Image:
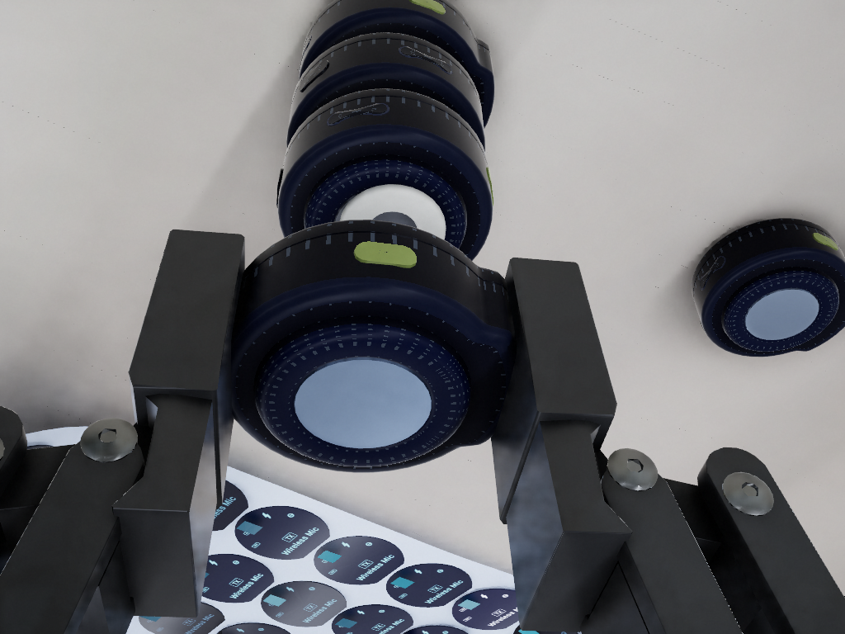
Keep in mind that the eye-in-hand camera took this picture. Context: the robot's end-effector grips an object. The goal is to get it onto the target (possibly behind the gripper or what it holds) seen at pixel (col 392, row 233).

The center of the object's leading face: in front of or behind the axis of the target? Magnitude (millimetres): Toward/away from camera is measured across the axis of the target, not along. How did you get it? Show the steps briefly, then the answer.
Leading end at (372, 322), target at (392, 233)
Gap along the axis ≈ 22.8 mm
Pushed straight on, it lands at (375, 196)
Its miss has a component of 37.0 px toward the viewer
Scale that way ≈ 6.05 px/mm
Offset = 37.0 / 6.05 = 6.1 mm
=> In front, 6.1 mm

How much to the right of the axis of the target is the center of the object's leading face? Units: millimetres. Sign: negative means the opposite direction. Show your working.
Leading end at (372, 322), target at (392, 233)
Gap along the axis ≈ 22.8 mm
Pushed straight on, it lands at (375, 196)
Its miss has a component of 17.5 px to the left
Scale that way ≈ 7.69 px/mm
Offset = 17.5 / 7.69 = 2.3 mm
=> -2.3

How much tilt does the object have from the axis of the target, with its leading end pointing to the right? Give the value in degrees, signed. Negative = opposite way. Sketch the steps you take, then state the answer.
Leading end at (372, 322)
10 mm back along its center line: (372, 390)
If it were straight, that would be at (370, 391)
The difference has a component of 1.6 px to the right
At about 9.76 px/mm, that's 1.6 / 9.76 = 0.2 mm
Its back end leans asin(0.2 / 10) = 1° that way, so its leading end points to the left
=> -1

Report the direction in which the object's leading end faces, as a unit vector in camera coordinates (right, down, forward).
[-0.04, -0.70, 0.71]
